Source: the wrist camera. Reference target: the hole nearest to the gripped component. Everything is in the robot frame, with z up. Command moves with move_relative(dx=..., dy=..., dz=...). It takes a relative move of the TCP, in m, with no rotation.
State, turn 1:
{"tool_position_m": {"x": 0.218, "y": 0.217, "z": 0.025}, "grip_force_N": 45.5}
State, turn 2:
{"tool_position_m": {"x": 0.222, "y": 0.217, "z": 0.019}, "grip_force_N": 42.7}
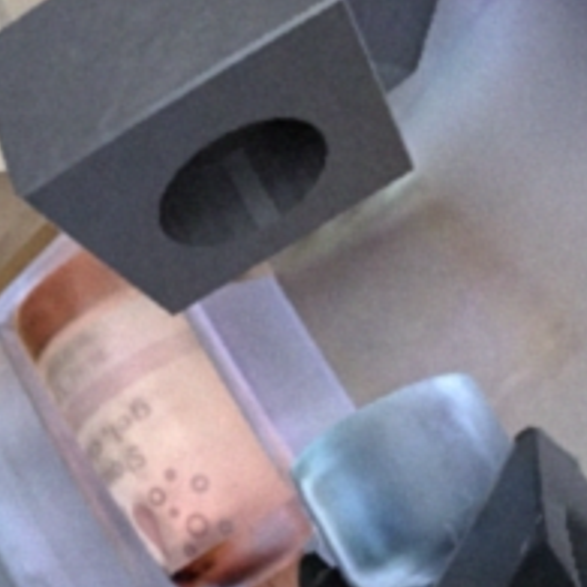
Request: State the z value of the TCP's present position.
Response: 0.019 m
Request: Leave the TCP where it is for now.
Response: move_relative(dx=0.000, dy=0.000, dz=0.000)
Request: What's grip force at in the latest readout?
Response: 42.7 N
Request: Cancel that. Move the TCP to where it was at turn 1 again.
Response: move_relative(dx=-0.004, dy=0.000, dz=0.006)
